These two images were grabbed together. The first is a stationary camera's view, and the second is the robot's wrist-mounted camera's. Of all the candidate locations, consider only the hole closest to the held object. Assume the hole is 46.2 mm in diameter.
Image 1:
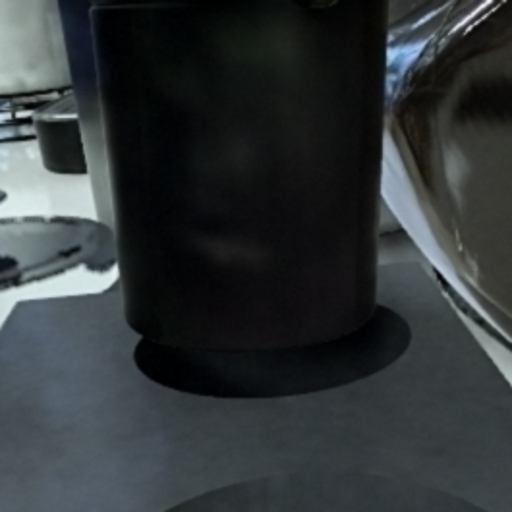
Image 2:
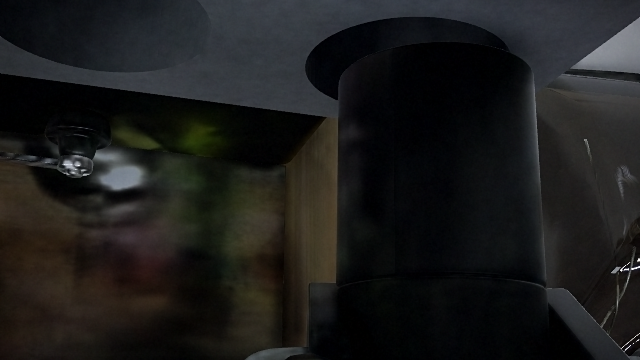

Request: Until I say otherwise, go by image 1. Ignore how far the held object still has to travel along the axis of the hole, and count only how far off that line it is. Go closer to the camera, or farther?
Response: Closer.
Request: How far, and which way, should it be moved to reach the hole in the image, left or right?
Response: 3.2 mm right
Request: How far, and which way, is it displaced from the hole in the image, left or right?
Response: 3.2 mm left
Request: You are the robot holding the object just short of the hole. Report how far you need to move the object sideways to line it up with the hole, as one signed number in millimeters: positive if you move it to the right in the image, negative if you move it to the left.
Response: +3.2 mm
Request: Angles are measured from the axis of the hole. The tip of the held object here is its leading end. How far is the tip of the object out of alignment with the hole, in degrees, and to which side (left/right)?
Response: 3 degrees, left
